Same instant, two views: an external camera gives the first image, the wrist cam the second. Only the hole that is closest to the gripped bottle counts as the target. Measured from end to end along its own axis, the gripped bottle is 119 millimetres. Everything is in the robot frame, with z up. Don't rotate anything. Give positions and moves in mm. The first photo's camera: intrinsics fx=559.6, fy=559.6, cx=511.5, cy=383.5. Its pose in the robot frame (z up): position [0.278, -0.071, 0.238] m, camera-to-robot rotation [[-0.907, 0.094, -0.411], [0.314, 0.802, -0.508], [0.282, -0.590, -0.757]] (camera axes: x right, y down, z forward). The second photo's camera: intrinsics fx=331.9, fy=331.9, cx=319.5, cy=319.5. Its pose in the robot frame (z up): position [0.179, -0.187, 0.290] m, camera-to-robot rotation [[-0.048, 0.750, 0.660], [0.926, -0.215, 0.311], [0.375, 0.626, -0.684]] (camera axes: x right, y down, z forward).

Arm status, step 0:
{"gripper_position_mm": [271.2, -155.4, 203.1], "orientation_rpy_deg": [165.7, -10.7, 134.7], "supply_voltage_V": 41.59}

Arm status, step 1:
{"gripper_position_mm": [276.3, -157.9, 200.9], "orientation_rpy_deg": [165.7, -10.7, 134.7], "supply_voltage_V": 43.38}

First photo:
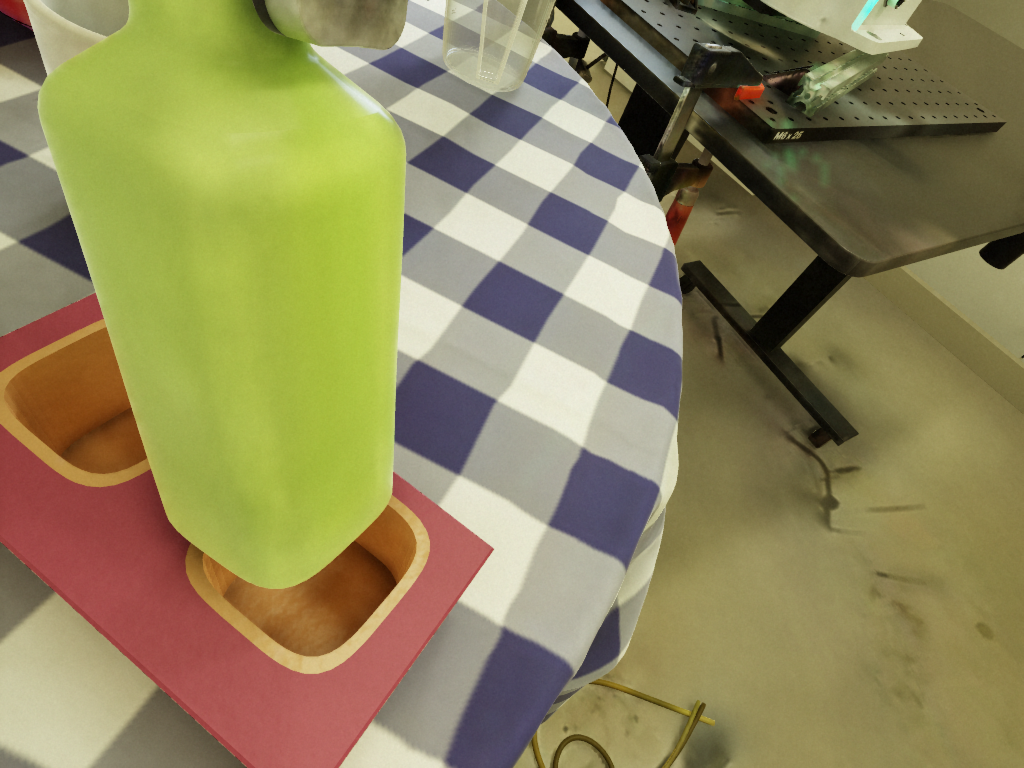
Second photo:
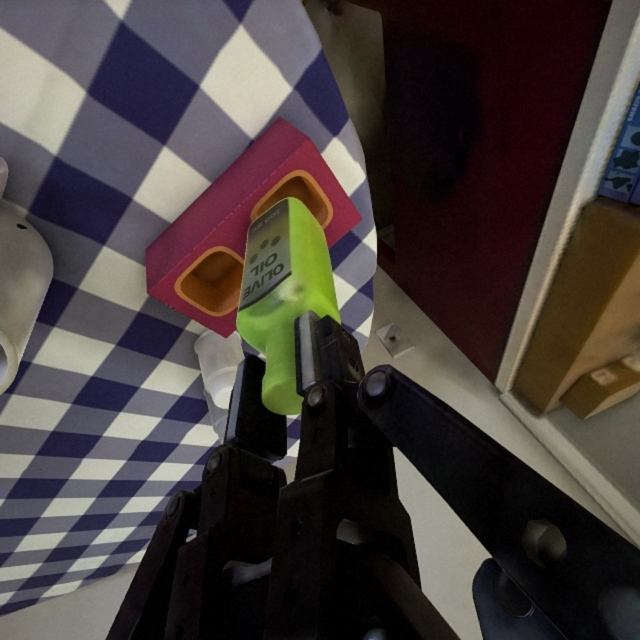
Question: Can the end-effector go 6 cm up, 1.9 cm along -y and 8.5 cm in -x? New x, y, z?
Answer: [191.3, -176.9, 260.9]
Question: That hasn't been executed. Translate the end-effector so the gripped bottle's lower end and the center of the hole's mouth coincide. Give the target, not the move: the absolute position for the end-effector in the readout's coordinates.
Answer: [270.7, -149.7, 189.6]
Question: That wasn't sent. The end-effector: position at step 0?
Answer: [271.2, -155.4, 203.1]
